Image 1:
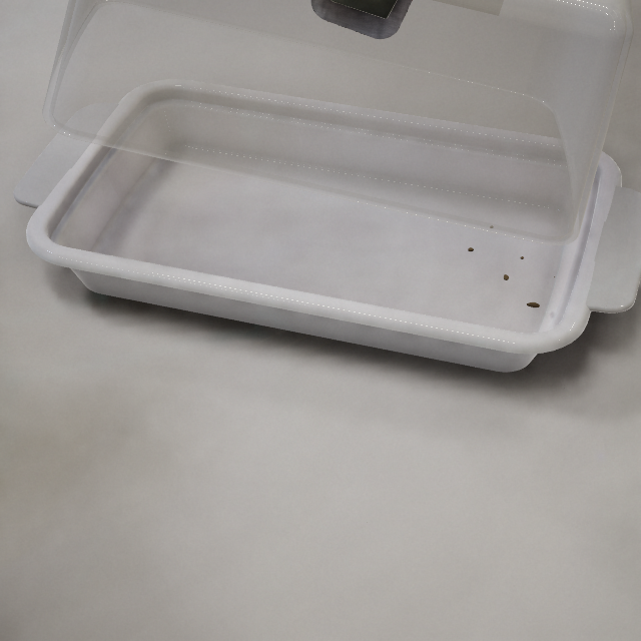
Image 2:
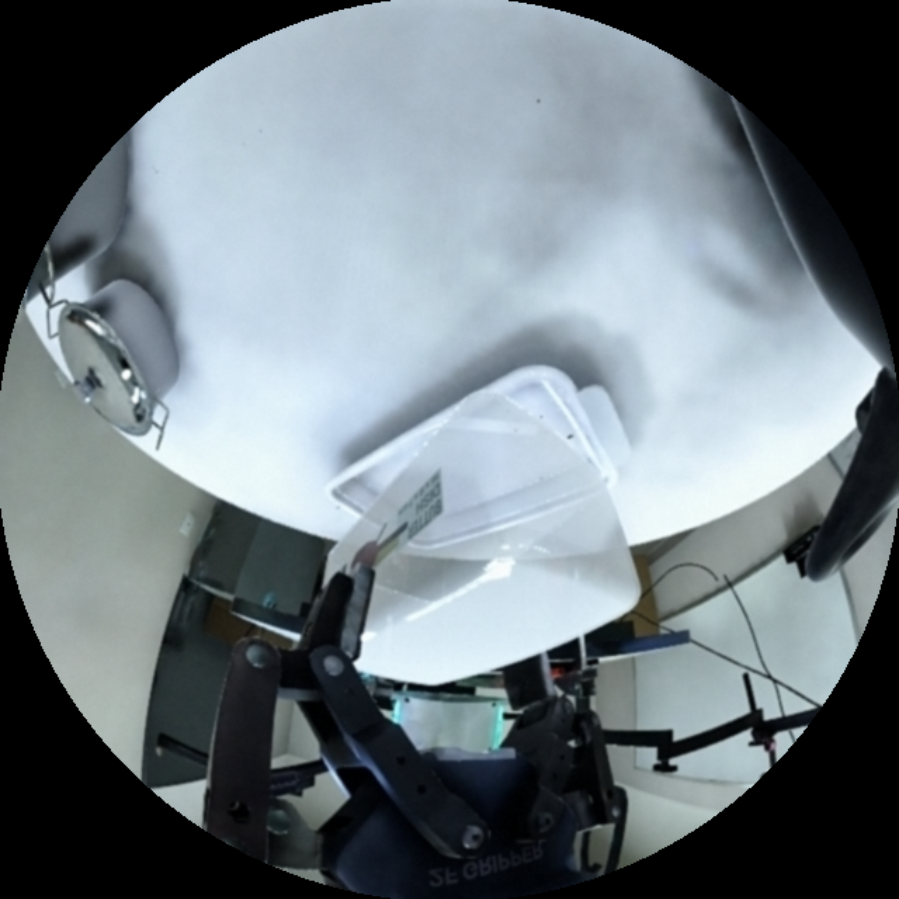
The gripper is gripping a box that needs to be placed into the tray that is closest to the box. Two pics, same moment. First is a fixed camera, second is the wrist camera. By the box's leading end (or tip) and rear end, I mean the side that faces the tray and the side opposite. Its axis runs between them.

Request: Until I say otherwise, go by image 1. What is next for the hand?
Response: Tilt the box's rear end 13° to the left and 4° nearer to the camera, pivoting on its leading end. Turn it 13° clockwise, as seen from its rear end. Move the box 3.0 mm to the right and 3.3 mm nearer to the camera. Then guide it straight in.
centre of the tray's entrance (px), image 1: [331, 194]
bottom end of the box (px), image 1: [321, 115]
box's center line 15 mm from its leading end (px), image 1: [333, 67]
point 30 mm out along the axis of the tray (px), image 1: [331, 105]
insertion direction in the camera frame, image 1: [0.00, 0.77, 0.64]
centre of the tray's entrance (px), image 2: [462, 493]
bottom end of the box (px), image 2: [451, 533]
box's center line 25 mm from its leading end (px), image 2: [452, 575]
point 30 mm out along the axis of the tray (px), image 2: [459, 542]
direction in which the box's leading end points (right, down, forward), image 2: [-0.01, -0.58, 0.81]
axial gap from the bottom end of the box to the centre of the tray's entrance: 24.8 mm
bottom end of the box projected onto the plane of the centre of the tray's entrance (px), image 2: [454, 493]
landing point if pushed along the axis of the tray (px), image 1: [321, 188]
